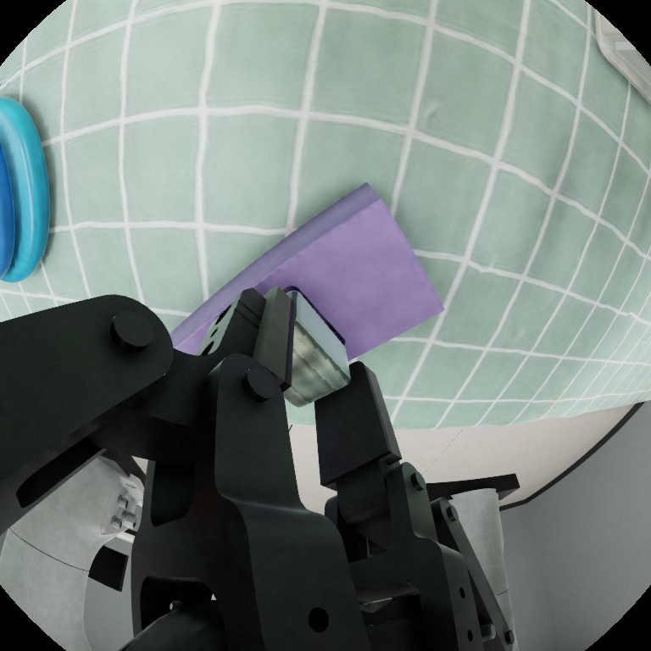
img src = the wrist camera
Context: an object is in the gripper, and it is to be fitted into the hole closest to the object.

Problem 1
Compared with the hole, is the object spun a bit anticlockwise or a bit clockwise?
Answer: clockwise
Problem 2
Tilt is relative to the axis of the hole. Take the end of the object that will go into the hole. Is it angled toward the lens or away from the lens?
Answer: Away from the lens
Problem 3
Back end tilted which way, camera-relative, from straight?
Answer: Toward the camera.
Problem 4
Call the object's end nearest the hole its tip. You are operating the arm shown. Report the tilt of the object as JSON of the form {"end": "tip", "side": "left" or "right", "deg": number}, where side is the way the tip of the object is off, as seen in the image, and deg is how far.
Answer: {"end": "tip", "side": "left", "deg": 3}
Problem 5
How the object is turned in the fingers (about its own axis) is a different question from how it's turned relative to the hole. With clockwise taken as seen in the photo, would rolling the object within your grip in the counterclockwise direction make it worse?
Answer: No
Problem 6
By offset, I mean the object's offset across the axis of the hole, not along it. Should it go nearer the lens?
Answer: No
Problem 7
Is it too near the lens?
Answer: Yes
